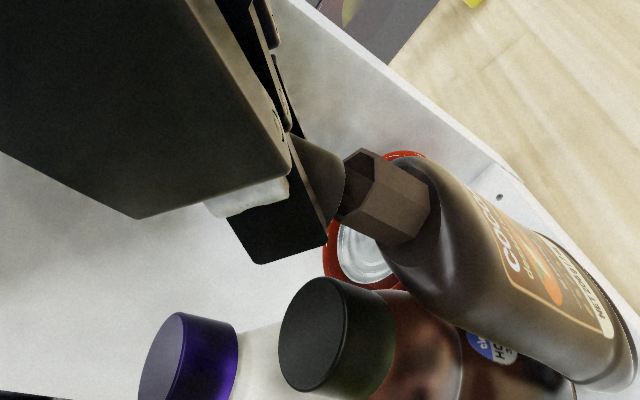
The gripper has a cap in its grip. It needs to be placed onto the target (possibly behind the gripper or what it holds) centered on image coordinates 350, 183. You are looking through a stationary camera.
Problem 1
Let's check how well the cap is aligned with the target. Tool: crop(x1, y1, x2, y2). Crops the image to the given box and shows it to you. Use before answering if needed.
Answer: crop(200, 100, 420, 320)
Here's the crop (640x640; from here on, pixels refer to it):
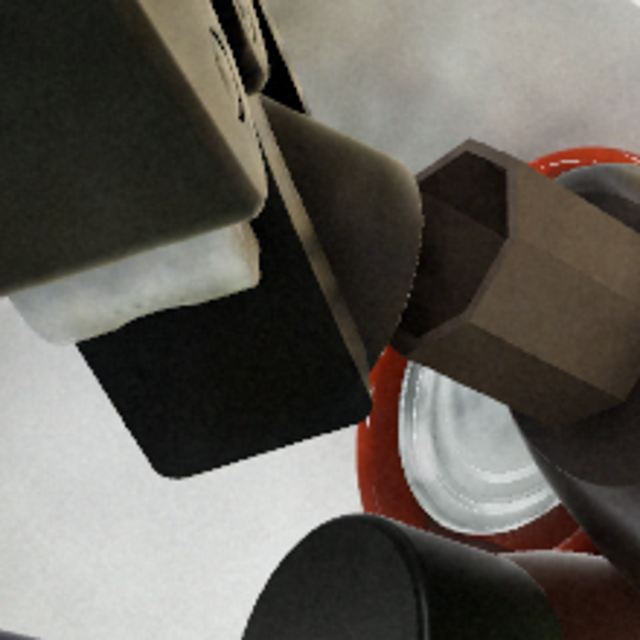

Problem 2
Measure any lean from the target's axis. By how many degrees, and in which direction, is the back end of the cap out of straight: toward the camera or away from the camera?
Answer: 4°, away from the camera

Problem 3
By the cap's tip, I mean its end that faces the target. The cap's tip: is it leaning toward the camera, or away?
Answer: toward

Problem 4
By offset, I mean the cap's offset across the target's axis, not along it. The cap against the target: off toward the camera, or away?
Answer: away

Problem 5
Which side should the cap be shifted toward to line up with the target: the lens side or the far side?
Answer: the lens side

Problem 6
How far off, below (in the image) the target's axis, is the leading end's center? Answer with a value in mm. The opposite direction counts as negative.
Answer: 9

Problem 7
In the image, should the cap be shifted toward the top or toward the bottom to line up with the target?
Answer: Toward the top

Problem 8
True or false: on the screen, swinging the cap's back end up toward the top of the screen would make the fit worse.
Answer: False
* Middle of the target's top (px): (436, 244)
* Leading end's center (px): (339, 289)
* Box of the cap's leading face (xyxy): [267, 158, 424, 426]
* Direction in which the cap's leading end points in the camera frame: [0.84, 0.33, 0.44]
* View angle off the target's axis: 57°
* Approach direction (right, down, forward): [0.78, 0.38, 0.51]
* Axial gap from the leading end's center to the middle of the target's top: 6 mm
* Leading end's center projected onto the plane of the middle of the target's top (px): (383, 311)
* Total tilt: 6°
